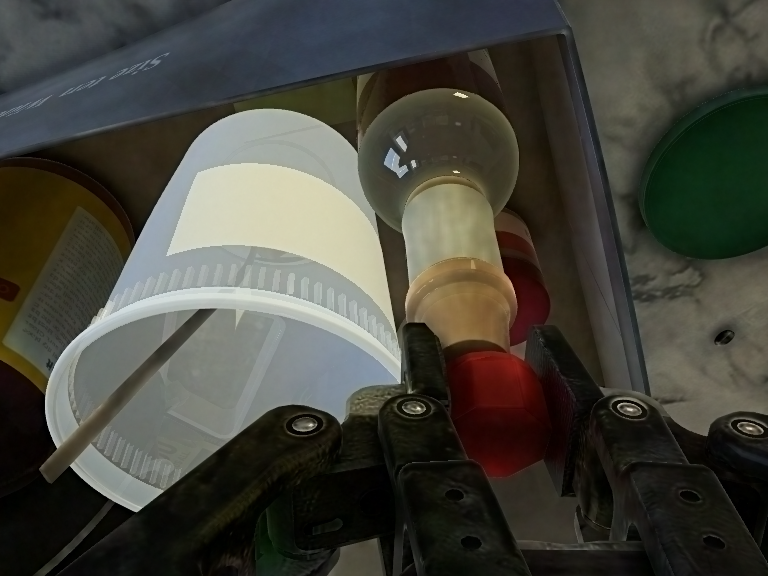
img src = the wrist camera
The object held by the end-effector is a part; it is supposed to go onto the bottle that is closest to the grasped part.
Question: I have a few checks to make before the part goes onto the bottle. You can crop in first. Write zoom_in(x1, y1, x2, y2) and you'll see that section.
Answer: zoom_in(380, 300, 580, 500)
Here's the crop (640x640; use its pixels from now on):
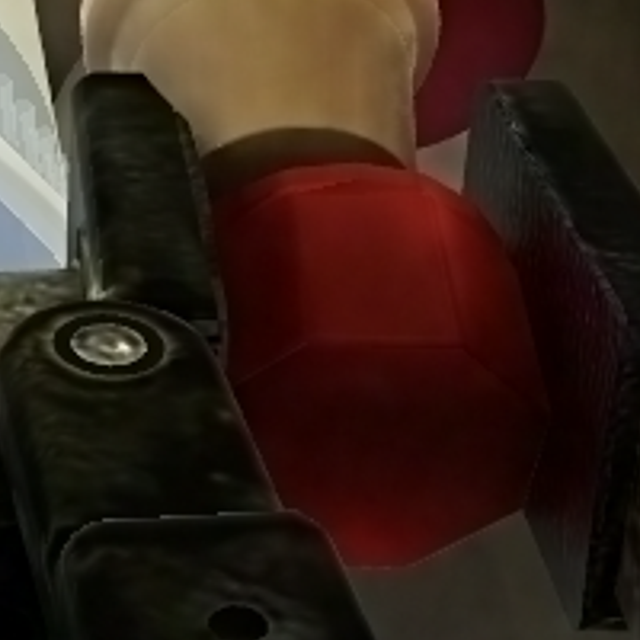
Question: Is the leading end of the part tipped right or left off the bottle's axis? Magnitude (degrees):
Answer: Right, 1 degree
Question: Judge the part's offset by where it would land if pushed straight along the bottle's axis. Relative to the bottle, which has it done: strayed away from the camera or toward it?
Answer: away
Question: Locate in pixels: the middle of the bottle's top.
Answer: (290, 221)
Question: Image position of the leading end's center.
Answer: (331, 284)
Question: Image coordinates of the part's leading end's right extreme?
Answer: (508, 258)
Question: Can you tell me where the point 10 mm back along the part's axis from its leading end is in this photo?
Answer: (350, 401)
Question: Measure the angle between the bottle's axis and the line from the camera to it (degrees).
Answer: 47 degrees
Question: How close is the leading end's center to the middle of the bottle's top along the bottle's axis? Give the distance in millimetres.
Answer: 2 mm
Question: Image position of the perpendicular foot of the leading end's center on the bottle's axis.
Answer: (293, 241)
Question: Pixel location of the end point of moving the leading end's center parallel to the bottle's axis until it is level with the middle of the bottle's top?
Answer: (327, 264)
